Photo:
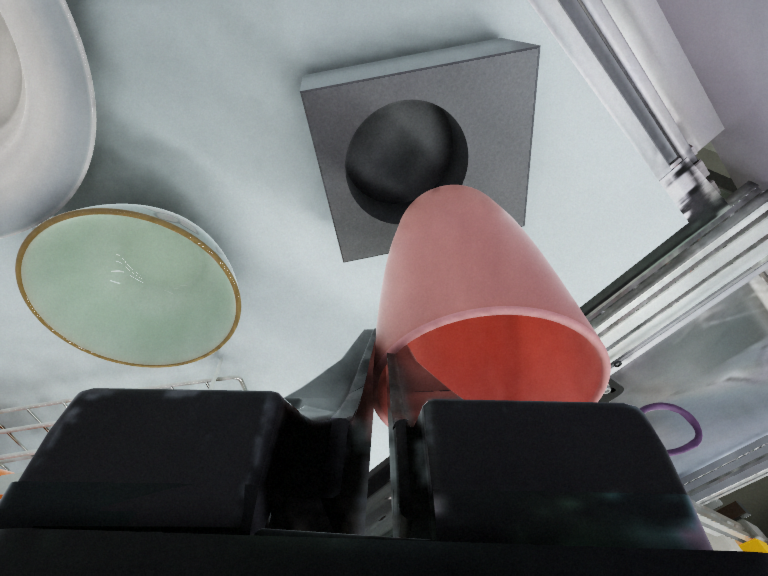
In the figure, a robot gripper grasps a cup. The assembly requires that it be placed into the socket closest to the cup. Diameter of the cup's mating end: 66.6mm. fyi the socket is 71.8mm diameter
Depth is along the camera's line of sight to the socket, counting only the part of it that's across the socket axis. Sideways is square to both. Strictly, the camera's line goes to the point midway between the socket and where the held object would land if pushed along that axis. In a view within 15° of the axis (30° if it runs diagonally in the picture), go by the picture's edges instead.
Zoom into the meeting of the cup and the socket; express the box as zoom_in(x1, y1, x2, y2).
zoom_in(140, 40, 600, 500)
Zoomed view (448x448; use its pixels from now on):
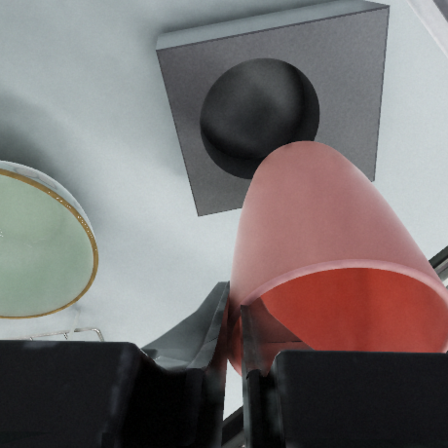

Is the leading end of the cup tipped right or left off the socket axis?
Right

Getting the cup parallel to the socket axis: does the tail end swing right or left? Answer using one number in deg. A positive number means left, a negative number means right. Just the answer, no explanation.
-9.1

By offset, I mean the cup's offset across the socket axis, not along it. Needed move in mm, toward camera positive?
29 mm

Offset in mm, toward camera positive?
-29 mm

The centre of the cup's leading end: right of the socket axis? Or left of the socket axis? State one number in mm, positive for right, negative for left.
3

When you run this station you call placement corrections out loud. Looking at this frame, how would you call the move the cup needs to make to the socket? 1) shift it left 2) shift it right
1

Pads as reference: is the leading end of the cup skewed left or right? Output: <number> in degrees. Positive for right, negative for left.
-0.4
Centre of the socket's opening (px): (260, 124)
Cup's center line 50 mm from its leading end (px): (313, 241)
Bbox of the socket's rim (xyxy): [199, 58, 319, 179]
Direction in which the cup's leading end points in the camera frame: [0.01, -0.64, 0.77]
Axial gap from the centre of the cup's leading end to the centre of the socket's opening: 34 mm
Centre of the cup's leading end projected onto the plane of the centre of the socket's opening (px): (285, 159)
